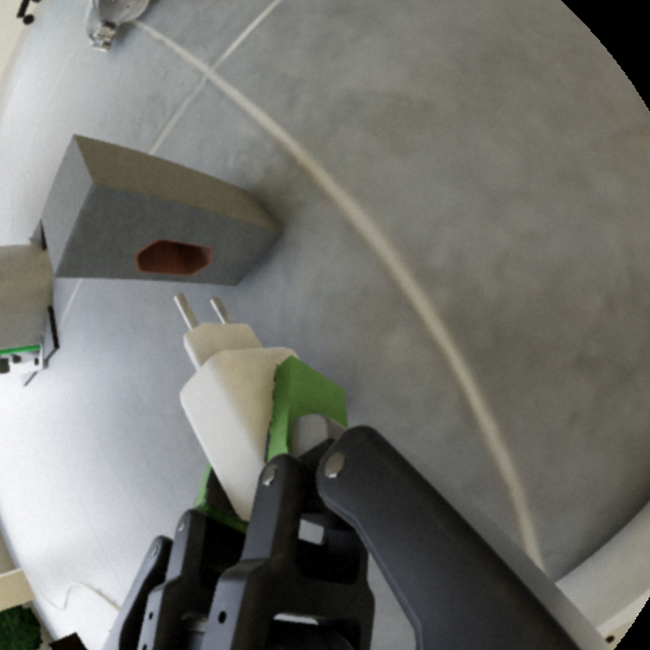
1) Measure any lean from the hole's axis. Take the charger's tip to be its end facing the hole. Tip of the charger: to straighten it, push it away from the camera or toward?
Toward
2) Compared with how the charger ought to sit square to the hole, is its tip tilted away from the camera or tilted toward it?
Away from the camera
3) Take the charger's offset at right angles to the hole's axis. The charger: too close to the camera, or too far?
Too far
